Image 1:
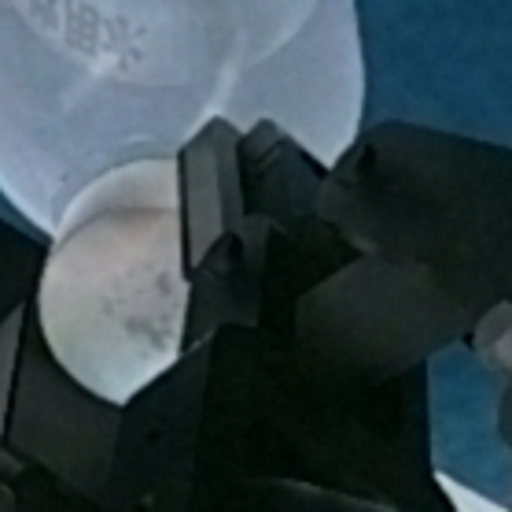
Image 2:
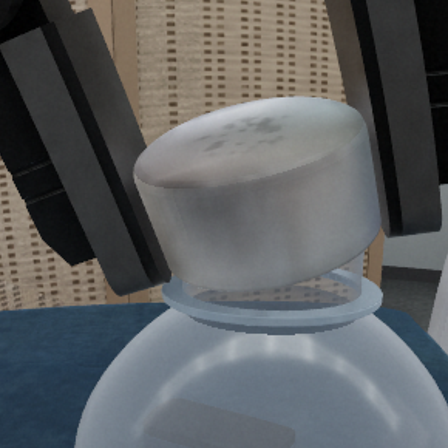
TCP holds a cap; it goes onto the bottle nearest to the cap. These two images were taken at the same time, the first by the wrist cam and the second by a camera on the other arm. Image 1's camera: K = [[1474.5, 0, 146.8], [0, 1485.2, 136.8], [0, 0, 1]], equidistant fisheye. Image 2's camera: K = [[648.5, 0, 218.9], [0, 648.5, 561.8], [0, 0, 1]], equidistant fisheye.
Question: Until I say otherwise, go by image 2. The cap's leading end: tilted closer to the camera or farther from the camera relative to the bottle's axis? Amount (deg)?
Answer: 19° farther
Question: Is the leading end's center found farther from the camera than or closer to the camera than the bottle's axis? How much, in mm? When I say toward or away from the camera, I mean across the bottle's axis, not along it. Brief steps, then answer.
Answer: Image 2: leading end at (271, 230), bottle at (272, 283)
Image 1: leading end at (162, 261), bottle at (161, 219)
Let g be the gap along the axis, d the offset away from image 2's camera, and s the offset to the right in image 2
s ≈ -0.2 mm
In image 2 it looks 7.6 mm out along the axis: 0.96 g + 0.26 d = 7.6
In image 1 it looks 0.2 mm across the axis (right is positive): 0.72 d - 0.7 s = 0.2
Solving: g = 7.9 mm, d = 0.1 mm
So: 0.1 mm farther
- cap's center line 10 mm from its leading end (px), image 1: (157, 295)
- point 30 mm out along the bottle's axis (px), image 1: (159, 392)
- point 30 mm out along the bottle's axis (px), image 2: (274, 73)
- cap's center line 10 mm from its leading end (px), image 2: (254, 167)
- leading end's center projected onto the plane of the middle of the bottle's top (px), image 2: (270, 283)
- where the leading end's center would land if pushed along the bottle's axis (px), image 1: (163, 219)
